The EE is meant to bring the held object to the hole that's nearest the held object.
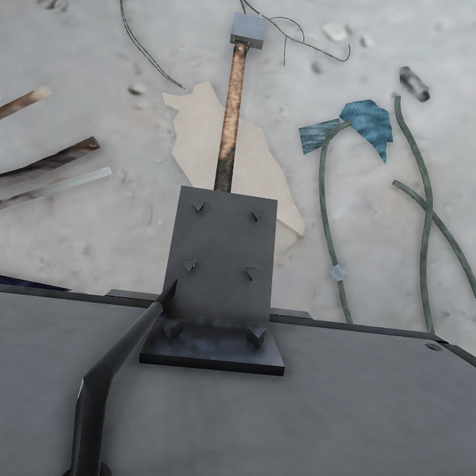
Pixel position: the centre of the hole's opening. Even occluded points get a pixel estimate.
(241, 41)
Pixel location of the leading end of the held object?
(240, 44)
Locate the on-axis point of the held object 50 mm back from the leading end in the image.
(236, 79)
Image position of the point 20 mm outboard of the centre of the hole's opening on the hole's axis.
(238, 57)
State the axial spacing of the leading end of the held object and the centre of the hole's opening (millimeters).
1.3 mm
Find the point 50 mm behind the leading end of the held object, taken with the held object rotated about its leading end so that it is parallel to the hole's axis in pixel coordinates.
(234, 85)
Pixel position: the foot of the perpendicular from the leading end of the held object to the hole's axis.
(241, 42)
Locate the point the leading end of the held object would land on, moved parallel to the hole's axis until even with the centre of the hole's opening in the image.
(241, 43)
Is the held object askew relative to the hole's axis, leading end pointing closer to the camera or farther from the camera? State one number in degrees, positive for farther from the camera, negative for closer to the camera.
7
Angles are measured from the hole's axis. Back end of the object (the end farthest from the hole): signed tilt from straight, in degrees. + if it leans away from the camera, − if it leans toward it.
-7°
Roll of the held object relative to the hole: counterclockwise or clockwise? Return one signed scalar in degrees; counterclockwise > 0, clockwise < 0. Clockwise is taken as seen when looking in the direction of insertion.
-2
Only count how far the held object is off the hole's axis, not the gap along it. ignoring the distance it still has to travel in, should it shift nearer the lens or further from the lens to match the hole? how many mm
nearer the lens, 1.7 mm
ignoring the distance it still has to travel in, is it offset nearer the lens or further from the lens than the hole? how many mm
further from the lens, 1.7 mm
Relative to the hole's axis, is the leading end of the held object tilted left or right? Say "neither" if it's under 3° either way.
neither
